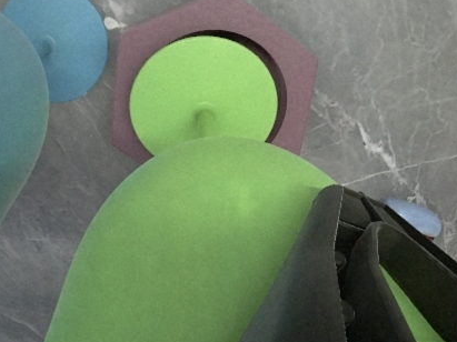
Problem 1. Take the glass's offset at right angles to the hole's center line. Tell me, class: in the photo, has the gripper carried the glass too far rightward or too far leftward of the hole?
It has carried it too far leftward.
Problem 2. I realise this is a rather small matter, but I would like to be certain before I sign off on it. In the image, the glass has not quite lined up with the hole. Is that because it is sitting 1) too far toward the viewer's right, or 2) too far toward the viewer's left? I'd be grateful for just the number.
2
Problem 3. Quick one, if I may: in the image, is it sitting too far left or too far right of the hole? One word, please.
left
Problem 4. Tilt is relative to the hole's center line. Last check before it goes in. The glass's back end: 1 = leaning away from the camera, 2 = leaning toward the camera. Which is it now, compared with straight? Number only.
1
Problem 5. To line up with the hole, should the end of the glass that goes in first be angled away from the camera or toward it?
away
